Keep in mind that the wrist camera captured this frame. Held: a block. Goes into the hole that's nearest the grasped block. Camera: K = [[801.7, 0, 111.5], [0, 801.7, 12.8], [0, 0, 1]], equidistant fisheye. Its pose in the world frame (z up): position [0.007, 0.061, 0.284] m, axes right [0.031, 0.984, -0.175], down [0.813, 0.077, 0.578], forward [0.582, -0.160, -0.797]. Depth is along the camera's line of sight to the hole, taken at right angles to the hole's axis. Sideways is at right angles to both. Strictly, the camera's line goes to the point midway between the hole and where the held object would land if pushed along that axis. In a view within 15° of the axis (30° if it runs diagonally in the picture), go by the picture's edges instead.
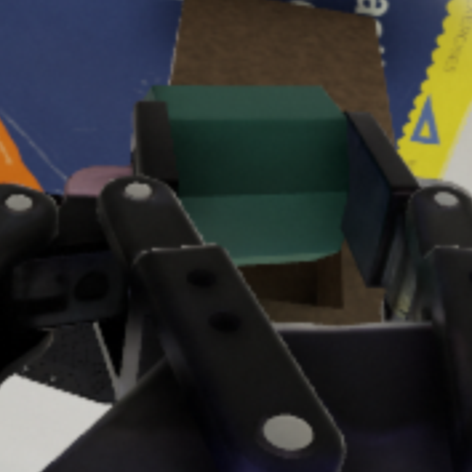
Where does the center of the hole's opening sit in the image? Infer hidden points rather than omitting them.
[262, 235]
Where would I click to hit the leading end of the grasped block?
[223, 245]
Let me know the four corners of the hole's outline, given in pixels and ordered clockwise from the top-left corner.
[189, 166], [338, 189], [343, 309], [174, 285]
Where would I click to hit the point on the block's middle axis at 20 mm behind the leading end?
[237, 173]
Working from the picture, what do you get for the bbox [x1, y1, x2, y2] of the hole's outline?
[174, 166, 343, 309]
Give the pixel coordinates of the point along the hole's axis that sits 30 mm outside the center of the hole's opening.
[291, 155]
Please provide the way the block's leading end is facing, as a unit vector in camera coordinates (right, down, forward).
[-0.08, 0.93, 0.35]
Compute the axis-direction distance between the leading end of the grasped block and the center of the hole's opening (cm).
1.2
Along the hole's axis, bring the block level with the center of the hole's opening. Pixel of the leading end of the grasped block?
[214, 273]
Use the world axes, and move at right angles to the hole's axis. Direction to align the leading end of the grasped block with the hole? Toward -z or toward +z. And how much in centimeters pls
1.4 cm -z
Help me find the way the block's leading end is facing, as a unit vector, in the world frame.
[0.96, -0.06, 0.28]
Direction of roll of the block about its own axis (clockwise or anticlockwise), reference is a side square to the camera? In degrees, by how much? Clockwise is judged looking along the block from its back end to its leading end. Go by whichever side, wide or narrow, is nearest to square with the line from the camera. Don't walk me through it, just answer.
21 deg anticlockwise
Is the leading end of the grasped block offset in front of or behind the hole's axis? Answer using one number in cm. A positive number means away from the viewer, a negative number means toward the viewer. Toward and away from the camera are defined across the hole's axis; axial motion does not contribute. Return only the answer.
-1.6
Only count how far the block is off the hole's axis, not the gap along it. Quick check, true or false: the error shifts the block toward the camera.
True
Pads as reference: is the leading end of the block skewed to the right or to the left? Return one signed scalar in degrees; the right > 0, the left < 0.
-1
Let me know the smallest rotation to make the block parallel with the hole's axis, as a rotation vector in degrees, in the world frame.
[2, 16, -3]
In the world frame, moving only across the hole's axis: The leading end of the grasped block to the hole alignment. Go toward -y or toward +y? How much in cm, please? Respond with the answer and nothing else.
1.1 cm +y
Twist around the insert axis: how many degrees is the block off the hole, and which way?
15°, counterclockwise
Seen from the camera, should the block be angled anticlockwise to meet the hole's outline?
No
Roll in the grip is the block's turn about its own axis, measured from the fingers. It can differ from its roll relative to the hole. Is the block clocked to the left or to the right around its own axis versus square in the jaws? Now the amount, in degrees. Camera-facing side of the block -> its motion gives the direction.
8 deg right
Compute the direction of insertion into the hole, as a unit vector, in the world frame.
[0.99, -0.12, 0.00]
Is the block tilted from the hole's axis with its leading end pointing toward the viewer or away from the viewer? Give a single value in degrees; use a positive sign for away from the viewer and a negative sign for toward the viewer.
-15
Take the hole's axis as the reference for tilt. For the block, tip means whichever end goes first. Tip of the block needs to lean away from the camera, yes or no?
Yes
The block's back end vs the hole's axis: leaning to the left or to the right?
left
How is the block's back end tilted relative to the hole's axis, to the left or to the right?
left
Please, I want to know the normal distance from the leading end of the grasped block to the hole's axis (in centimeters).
1.8
